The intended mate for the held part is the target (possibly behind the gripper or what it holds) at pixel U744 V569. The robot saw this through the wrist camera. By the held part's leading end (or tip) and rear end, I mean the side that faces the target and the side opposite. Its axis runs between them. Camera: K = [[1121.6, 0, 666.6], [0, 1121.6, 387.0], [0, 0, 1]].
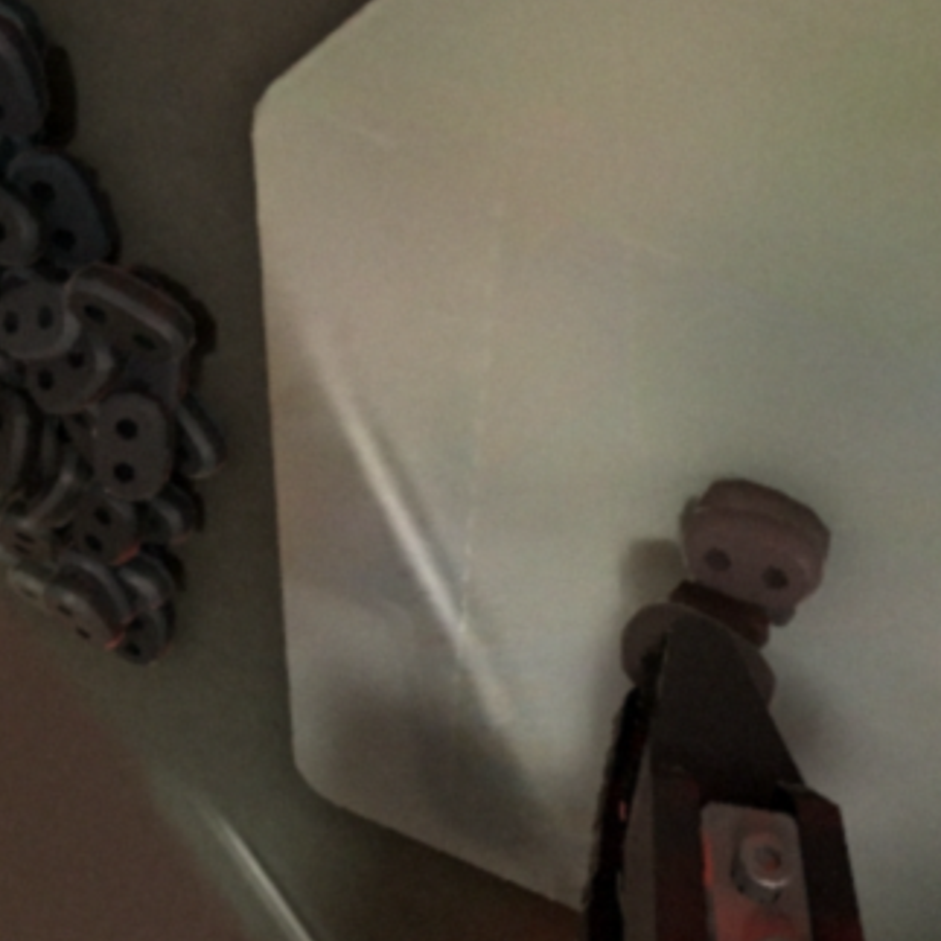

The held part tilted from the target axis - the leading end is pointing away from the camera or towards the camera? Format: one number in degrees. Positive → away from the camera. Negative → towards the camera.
1

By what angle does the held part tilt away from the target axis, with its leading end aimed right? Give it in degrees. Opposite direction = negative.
6
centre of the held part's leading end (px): [707, 652]
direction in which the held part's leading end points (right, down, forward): [0.44, -0.40, 0.81]
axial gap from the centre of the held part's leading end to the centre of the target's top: 18.6 mm
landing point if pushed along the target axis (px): [746, 570]
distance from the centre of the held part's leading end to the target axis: 0.3 mm
